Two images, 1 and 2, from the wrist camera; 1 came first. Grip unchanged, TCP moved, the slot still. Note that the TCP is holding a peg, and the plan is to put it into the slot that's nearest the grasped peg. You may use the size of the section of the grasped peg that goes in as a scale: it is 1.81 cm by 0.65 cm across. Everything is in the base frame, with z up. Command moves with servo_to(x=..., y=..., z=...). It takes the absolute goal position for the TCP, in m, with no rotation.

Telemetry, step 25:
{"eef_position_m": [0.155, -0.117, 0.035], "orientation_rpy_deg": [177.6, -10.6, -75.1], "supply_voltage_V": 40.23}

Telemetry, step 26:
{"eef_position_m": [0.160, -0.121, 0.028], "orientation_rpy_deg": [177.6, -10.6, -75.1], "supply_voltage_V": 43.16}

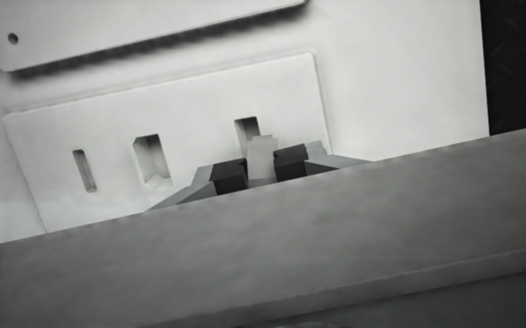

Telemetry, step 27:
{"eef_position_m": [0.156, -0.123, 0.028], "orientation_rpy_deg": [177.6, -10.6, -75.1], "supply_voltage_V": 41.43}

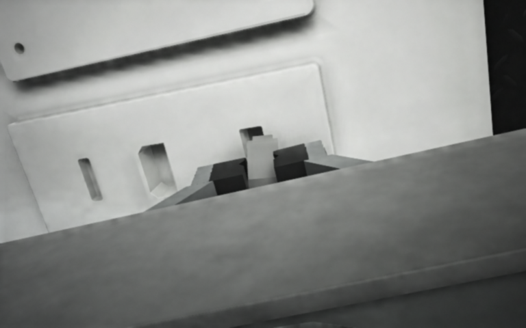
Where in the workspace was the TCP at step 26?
[0.160, -0.121, 0.028]
